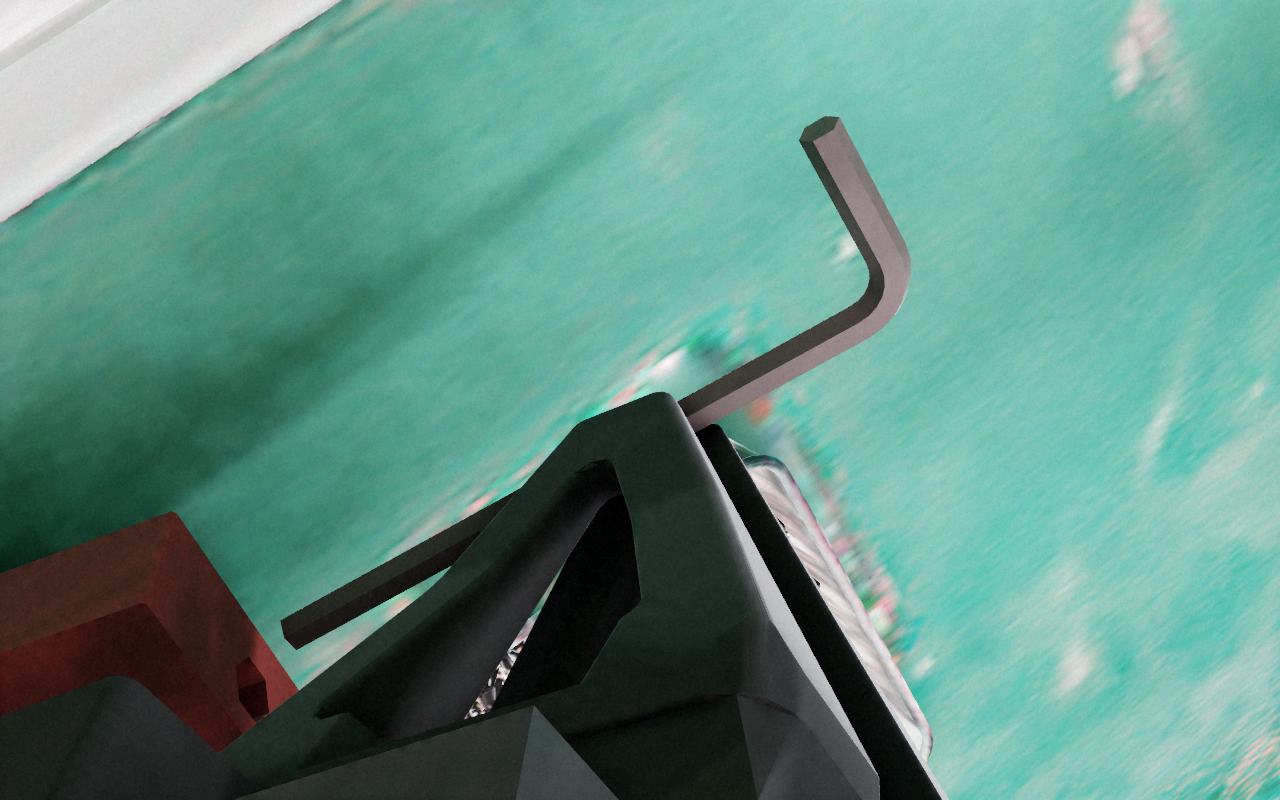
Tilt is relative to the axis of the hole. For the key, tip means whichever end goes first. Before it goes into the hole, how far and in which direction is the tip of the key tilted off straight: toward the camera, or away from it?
6° away from the camera

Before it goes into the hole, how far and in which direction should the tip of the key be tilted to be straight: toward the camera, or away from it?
6° toward the camera

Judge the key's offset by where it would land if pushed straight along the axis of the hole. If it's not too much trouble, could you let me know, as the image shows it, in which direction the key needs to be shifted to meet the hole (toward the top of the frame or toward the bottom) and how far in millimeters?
Toward the bottom of the frame, 5.6 mm

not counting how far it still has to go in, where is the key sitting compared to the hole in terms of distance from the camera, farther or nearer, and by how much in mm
farther, 2.1 mm

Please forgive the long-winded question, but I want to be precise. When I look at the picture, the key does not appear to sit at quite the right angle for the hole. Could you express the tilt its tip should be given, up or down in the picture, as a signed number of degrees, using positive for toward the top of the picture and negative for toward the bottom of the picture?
+9°

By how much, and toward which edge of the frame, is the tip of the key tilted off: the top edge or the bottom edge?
9° toward the bottom edge
